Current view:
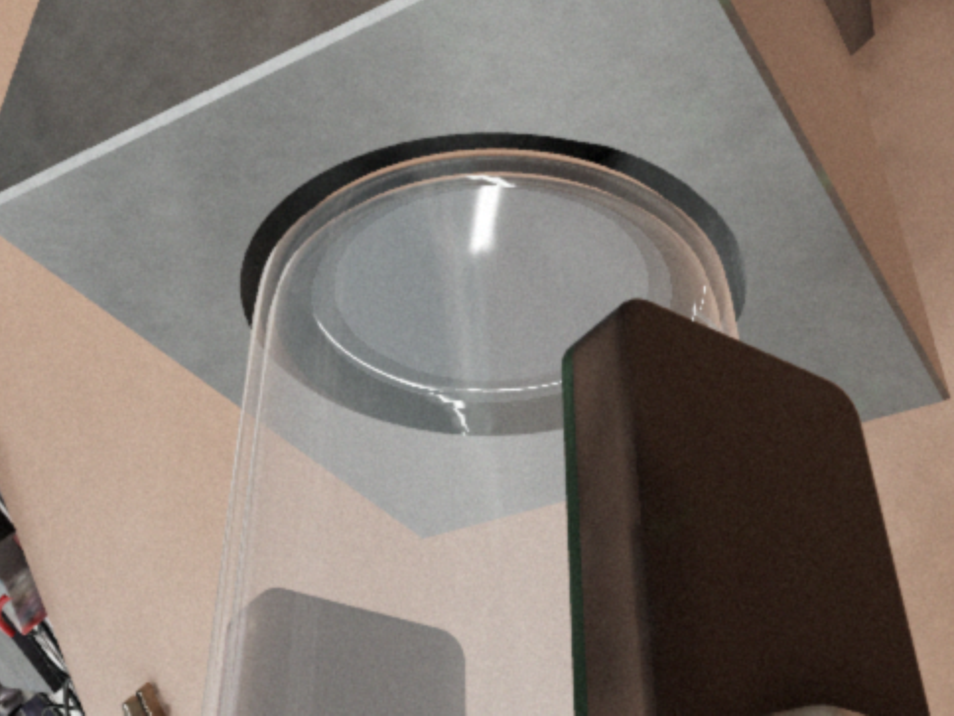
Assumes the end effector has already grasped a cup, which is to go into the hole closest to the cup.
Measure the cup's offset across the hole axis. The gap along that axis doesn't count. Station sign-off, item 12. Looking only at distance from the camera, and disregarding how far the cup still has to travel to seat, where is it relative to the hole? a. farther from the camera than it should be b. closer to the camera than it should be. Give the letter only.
b
